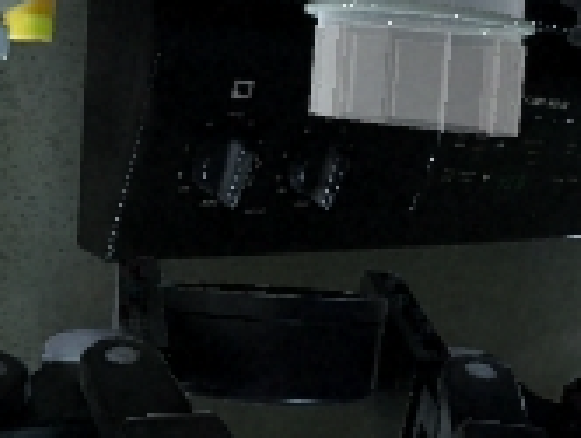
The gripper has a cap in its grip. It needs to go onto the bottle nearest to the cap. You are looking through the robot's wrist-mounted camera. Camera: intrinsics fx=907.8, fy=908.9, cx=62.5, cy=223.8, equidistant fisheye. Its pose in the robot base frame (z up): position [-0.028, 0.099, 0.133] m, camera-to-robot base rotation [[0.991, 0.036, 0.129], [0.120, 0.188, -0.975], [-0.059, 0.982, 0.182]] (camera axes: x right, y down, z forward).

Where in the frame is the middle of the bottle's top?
x=414, y=122
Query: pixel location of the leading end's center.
x=270, y=289
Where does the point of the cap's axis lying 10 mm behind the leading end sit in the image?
x=266, y=346
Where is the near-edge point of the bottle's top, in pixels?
x=421, y=128
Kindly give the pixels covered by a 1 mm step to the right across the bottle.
5.9
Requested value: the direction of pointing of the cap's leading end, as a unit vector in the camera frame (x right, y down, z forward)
[0.06, -1.00, 0.01]
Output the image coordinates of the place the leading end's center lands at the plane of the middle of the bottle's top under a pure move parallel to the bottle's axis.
x=287, y=109
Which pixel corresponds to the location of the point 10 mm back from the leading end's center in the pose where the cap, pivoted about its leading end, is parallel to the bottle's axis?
x=264, y=343
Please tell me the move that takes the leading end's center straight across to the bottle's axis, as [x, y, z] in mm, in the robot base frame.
[18.9, 10.5, 0.0]
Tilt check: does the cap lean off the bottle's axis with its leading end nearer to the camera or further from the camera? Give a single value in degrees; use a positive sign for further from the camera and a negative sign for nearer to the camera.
11
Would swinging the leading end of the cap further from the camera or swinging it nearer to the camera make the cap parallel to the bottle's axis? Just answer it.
nearer
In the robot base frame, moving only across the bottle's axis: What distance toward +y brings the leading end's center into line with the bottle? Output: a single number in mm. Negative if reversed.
10
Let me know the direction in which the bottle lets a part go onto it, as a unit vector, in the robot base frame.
[0.00, 0.00, -1.00]
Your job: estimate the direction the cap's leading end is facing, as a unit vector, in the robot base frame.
[0.03, -0.19, -0.98]
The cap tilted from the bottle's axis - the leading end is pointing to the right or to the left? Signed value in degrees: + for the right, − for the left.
-3
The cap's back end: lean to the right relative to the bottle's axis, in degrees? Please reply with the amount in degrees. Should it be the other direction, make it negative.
3
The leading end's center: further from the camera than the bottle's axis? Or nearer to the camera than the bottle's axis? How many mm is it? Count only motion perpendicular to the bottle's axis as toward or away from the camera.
Unclear from this view: somewhere between 17 mm nearer and 13 mm further. A closer look or another angle would help.
